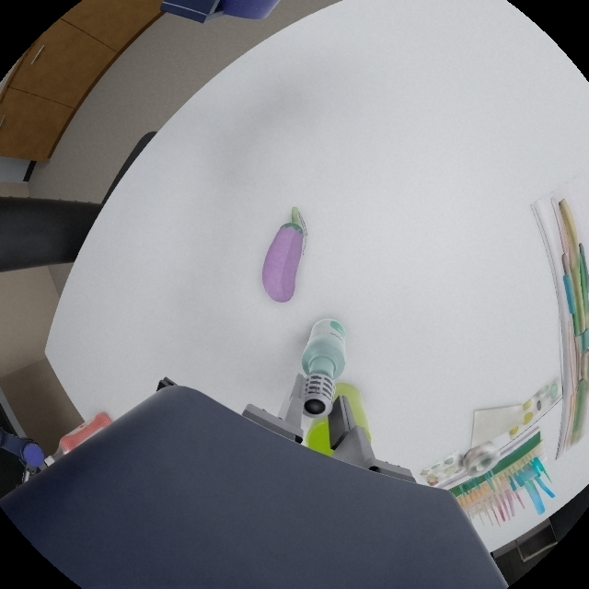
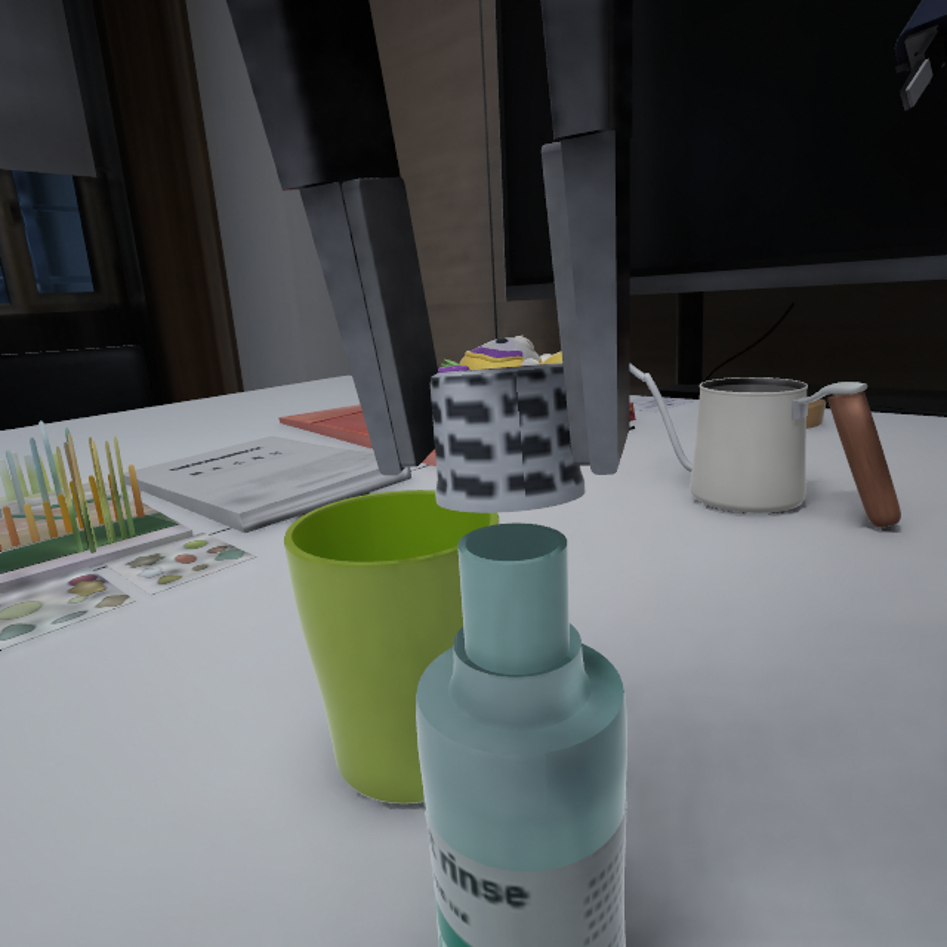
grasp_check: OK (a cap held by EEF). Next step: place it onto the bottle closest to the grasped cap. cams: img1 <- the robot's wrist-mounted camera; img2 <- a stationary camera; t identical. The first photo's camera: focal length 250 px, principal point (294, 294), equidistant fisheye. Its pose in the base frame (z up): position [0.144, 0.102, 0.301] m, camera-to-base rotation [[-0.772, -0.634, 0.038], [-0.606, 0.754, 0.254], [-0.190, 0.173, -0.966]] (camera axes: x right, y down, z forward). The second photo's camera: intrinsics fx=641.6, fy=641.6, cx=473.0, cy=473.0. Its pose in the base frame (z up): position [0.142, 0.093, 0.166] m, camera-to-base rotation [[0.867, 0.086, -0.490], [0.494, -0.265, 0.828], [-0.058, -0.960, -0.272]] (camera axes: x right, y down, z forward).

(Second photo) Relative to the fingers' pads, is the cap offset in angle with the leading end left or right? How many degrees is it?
Right, 1°
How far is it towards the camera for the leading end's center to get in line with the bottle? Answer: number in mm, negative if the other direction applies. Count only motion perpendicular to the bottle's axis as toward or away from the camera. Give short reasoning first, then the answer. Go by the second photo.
The second photo: leading end at (510, 495), bottle at (512, 542)
The first photo: leading end at (318, 387), bottle at (320, 379)
Let g be the gap along the axis, d the offset away from the second photo's camera, and s the offset to the right in the second photo
s ≈ 0.0 mm
In the second photo it looks 8.6 mm out along the axis: 0.93 g + 0.38 d = 8.6
In the first photo it looks 6.9 mm out along the axis: 0.5 g + 0.87 d - 0.05 s = 6.9
Solving: g = 7.9 mm, d = 3.4 mm
Final answer: 3.4
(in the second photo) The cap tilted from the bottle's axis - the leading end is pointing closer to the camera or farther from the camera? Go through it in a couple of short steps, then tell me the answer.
If it were straight, the cap would be seen about 72° from end-on
It's seen about 78° from end-on
Its tail end leans 78 - 72 = 6° farther from the camera, so its leading end points closer to the camera
Final answer: Closer
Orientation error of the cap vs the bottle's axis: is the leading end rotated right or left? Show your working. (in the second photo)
Leading end at (510, 495)
20 mm back along its center line: (501, 386)
If it were straight, that would be at (505, 387)
The difference has a component of 3.5 px left
At about 5.63 px/mm, that's 3.5 / 5.63 = 0.6 mm
Its tail end leans asin(0.6 / 20) = 2° that way, so its leading end points right
Final answer: Right
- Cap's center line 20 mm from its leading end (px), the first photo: (315, 403)
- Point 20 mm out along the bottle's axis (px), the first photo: (317, 392)
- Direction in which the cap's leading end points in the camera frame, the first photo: [0.18, -0.28, 0.94]
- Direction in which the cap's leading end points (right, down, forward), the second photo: [0.08, 0.98, 0.17]
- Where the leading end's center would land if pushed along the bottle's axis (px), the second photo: (512, 535)
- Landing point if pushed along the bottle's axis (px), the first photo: (319, 382)
